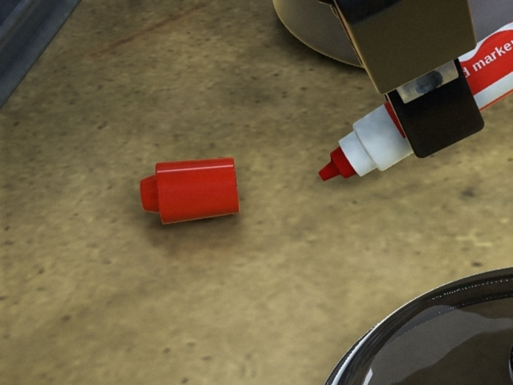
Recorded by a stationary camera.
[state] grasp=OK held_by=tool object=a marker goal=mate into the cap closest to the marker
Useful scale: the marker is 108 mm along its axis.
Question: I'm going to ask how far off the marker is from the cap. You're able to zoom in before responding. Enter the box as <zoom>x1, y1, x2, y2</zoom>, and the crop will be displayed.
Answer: <zoom>200, 80, 430, 310</zoom>
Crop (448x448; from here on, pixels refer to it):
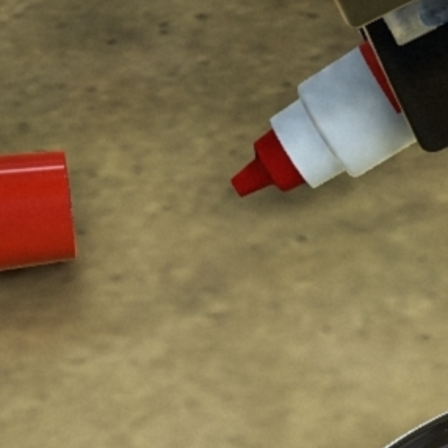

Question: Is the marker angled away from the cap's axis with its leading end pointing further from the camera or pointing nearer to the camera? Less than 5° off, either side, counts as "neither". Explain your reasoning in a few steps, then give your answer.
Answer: If it were straight, the marker would be seen about 93° from end-on
It's seen about 82° from end-on
Its back end leans 93 - 82 = 11° nearer to the camera, so its leading end points further from the camera
Final answer: Further

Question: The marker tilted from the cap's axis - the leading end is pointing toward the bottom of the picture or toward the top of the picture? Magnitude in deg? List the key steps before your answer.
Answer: Leading end at [236, 188]
20 mm back along its center line: [348, 117]
If it were straight, that would be at [368, 173]
The difference has a component of 57.5 px toward the top of the picture
At about 6.67 px/mm, that's 57.5 / 6.67 = 8.6 mm
Its back end leans asin(8.6 / 20) = 25° that way, so its leading end points toward the bottom of the picture
Final answer: Down, 25°

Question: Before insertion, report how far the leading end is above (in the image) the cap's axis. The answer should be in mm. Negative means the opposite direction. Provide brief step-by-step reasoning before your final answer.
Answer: Leading end at [236, 188], cap at [70, 204]
Gap along the axis ≈ 25.0 mm
Pushed straight in, it lands at [71, 206]
Its miss has a component of 1.9 px toward the bottom of the picture
Scale that way ≈ 6.66 px/mm
Offset = 1.9 / 6.66 = 0.3 mm
Final answer: -0.3

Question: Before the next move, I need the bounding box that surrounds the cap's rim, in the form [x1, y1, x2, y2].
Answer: [65, 160, 75, 248]

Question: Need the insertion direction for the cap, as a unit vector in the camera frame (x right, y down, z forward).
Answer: [-0.99, 0.11, -0.01]

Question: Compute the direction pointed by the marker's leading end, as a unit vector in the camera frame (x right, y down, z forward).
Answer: [-0.83, 0.52, 0.18]

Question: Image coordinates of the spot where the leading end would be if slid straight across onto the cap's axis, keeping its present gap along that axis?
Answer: [236, 186]
